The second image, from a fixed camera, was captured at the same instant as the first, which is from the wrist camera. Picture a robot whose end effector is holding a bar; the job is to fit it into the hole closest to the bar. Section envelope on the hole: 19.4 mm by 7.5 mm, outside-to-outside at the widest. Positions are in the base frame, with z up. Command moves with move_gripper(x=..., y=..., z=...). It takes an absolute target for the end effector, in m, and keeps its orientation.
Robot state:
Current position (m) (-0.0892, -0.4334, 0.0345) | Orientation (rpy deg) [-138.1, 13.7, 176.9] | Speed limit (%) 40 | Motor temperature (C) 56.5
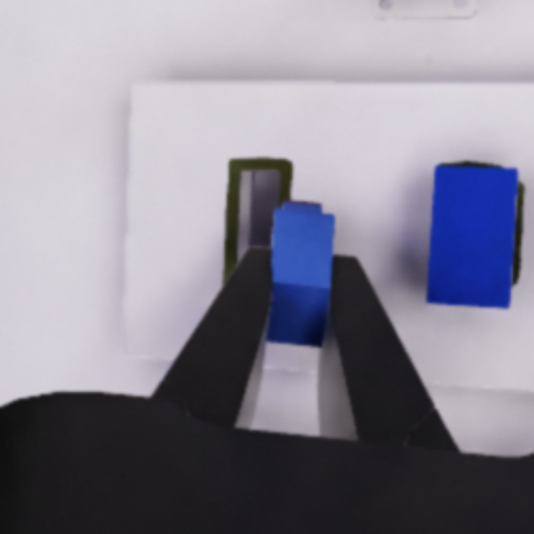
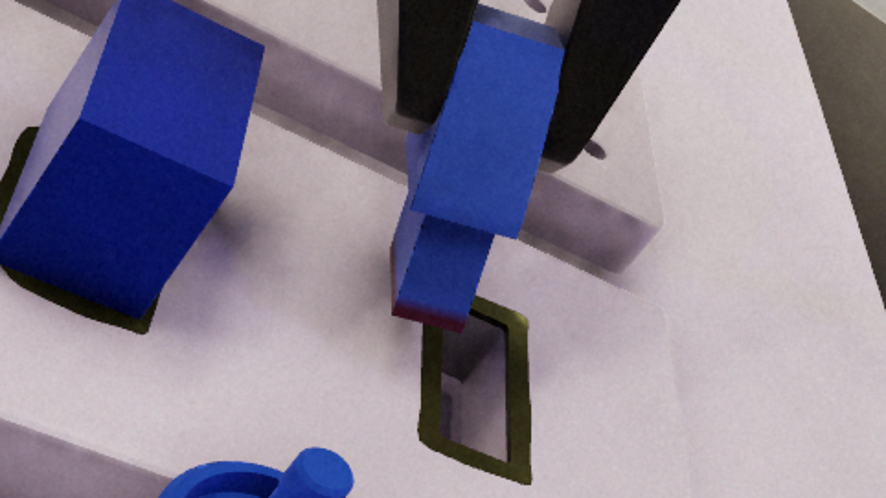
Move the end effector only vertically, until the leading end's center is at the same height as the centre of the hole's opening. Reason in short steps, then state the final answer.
Now at (-0.0892, -0.4334, 0.0345)
Move by (0.0000, 0.0000, -0.0039)
x: -0.0892 + 0.0000 = -0.0892
y: -0.4334 + 0.0000 = -0.4334
z: 0.0345 - 0.0039 = 0.0306
Answer: move_gripper(x=-0.0892, y=-0.4334, z=0.0306)
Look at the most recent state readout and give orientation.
[-138.1, 13.7, 176.9]
